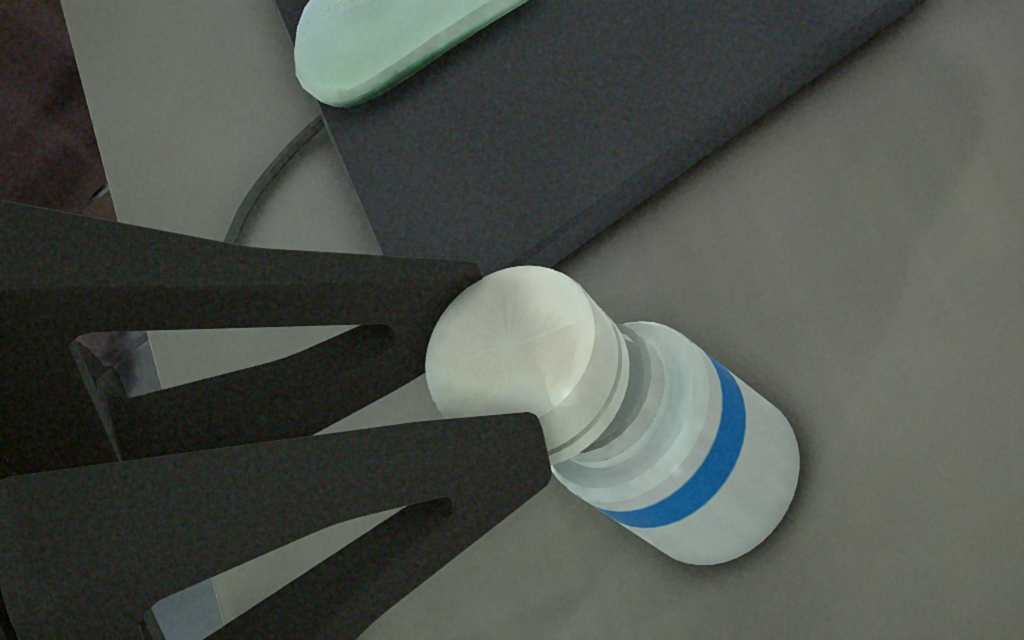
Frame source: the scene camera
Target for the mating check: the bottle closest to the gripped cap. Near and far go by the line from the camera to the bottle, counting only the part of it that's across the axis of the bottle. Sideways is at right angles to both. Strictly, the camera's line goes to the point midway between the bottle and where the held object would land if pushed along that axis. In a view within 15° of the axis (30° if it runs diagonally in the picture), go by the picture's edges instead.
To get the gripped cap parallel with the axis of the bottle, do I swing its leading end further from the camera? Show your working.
If it were straight, the gripped cap would be seen about 42° from end-on
It's seen about 36° from end-on
Its back end leans 42 - 36 = 6° nearer to the camera, so its leading end points further from the camera
Answer: no

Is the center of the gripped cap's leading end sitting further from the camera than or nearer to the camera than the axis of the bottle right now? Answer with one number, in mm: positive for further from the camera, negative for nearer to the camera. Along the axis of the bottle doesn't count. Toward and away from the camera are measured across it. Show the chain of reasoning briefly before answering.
Leading end at (541, 383), bottle at (590, 386)
Gap along the axis ≈ 8.6 mm
Pushed straight on, it lands at (573, 406)
Its miss has a component of 2.5 px further from the camera
Scale that way ≈ 5.1 px/mm
Offset = 2.5 / 5.1 = 0.5 mm
Answer: 0.5

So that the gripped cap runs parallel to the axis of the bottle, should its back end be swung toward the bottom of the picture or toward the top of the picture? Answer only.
down
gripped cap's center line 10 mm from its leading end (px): (514, 352)
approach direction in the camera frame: [0.55, 0.41, 0.73]
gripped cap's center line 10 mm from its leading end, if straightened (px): (503, 355)
